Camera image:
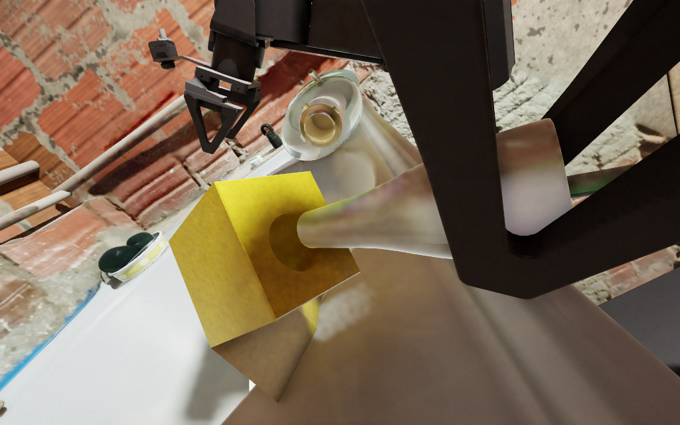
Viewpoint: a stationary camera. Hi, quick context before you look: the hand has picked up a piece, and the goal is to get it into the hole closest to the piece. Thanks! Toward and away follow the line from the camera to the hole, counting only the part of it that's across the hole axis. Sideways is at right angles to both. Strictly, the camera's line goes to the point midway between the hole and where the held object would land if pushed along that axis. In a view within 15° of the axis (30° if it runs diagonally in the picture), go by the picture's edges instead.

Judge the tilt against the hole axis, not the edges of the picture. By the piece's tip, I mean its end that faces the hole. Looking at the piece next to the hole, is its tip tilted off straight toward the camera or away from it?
Its tip is tilted off toward the camera.
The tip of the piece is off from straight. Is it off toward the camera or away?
toward
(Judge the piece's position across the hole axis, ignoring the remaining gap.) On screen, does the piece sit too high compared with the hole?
Yes
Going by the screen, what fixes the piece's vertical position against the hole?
Bring it lower
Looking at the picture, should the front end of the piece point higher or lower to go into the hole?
lower
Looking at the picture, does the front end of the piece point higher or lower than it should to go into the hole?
higher
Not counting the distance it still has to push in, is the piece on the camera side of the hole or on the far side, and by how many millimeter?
On the far side, 3.1 mm.
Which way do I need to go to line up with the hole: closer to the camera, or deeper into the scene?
Closer to the camera.
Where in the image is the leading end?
[308, 230]
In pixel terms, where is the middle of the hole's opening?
[296, 241]
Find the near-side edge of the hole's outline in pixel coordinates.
[275, 256]
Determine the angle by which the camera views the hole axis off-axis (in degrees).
41 degrees
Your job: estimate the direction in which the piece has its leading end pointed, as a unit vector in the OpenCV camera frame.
[-0.82, 0.16, 0.56]
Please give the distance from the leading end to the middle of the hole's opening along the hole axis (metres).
0.0045 m
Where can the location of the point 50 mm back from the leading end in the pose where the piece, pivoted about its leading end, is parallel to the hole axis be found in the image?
[434, 143]
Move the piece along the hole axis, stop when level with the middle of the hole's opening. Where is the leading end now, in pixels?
[300, 235]
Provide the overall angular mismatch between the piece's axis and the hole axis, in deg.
19 degrees
